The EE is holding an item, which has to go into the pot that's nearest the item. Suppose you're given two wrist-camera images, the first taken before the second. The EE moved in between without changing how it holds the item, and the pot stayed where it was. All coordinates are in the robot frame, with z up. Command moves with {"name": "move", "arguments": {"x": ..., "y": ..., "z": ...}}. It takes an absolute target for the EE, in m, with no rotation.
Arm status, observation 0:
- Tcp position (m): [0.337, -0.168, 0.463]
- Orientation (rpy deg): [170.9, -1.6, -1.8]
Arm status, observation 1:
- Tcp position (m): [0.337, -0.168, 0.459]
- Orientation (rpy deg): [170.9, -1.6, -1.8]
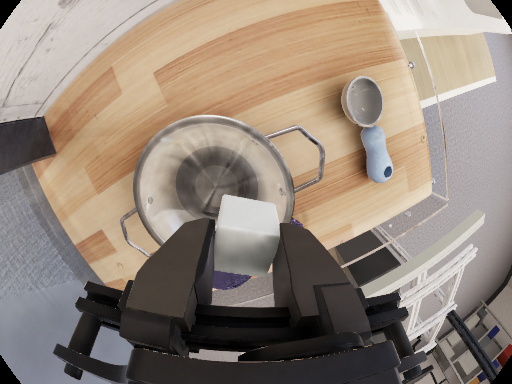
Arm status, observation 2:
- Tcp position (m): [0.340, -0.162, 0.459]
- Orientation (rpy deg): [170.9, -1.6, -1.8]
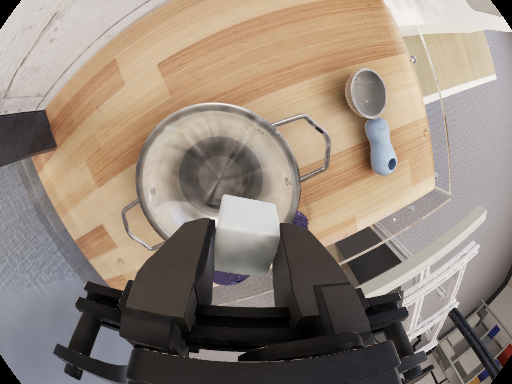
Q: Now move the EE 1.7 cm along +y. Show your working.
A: Now at [0.340, -0.162, 0.459]
Move by [0.000, 0.017, 0.000]
x: 0.340 + 0.000 = 0.340
y: -0.162 + 0.017 = -0.145
z: 0.459 + 0.000 = 0.459
So: {"name": "move", "arguments": {"x": 0.340, "y": -0.145, "z": 0.459}}
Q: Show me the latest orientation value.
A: [170.9, -1.6, -1.8]
